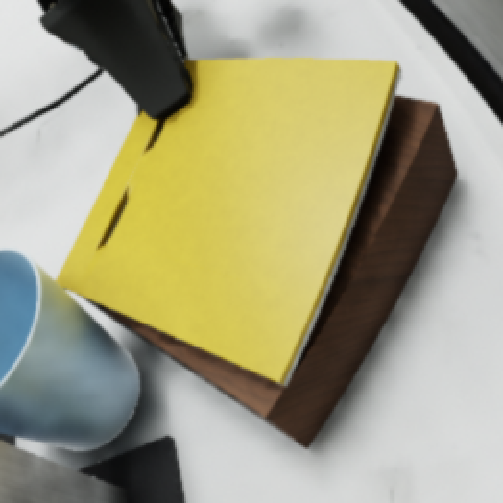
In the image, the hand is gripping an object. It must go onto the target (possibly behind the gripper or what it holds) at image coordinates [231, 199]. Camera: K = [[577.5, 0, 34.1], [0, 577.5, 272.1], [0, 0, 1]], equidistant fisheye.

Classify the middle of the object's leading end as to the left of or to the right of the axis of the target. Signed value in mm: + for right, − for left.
-0.9

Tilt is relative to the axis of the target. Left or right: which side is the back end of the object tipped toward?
Left

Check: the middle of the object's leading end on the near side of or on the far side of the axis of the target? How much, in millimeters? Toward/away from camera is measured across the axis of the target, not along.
Near side, 0.8 mm

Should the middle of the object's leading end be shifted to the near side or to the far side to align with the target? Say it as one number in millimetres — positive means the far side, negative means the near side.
+0.8

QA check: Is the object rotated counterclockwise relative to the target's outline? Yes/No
Yes

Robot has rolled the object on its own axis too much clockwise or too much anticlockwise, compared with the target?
anticlockwise

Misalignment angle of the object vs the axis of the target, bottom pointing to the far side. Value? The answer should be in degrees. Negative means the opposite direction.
+3

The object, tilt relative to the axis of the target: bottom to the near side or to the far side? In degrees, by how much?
Far side, 3 deg

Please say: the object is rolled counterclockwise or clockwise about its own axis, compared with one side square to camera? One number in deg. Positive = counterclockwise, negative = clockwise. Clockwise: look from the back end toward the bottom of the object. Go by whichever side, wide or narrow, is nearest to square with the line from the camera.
+26

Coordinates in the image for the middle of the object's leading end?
[220, 189]

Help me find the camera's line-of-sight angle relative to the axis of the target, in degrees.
45 deg

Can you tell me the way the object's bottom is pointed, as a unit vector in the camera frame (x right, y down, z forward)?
[0.71, 0.38, 0.59]

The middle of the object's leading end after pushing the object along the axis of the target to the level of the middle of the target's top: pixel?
[230, 201]
